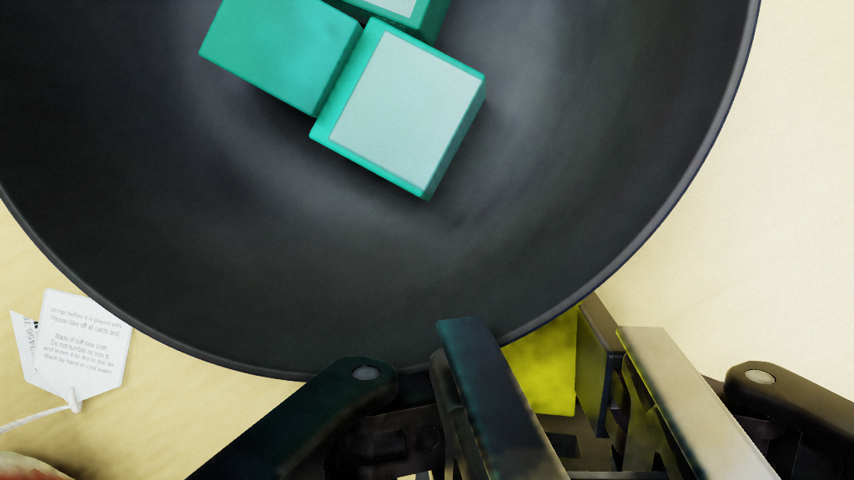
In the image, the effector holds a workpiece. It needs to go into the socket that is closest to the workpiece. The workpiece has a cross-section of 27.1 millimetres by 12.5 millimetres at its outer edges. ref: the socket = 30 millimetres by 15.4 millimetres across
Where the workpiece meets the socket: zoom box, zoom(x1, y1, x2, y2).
zoom(350, 220, 610, 480)
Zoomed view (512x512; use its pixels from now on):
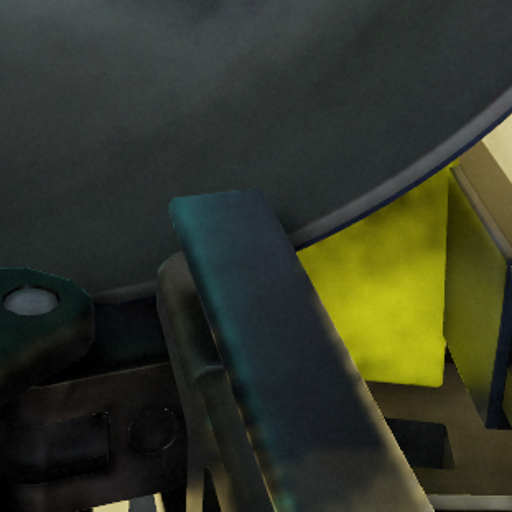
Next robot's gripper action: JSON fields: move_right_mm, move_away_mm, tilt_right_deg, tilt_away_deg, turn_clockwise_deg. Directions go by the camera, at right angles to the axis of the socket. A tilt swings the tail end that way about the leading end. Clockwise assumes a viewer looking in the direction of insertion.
{"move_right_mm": 0.2, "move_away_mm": -6.0, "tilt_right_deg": 0, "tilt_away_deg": 1, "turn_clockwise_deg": 0}
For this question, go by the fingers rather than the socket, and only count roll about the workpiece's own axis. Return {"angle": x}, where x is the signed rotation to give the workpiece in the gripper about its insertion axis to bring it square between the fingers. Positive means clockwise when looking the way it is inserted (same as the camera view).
{"angle": -9.8}
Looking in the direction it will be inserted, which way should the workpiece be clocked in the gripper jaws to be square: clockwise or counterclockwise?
Counterclockwise
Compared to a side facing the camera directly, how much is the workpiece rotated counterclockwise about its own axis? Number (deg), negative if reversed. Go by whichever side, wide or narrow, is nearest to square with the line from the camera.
1.3
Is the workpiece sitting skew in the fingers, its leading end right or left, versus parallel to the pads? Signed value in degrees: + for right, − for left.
-1.9
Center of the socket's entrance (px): (332, 433)
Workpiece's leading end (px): (335, 362)
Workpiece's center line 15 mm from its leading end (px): (343, 253)
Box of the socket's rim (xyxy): [212, 400, 456, 471]
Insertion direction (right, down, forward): [-0.05, 1.00, 0.08]
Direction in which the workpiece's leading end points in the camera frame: [-0.05, 0.99, 0.10]
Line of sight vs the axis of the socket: 68.4°
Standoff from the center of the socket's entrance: 7 mm
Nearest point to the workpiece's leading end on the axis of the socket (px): (336, 378)
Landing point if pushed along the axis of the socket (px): (332, 416)
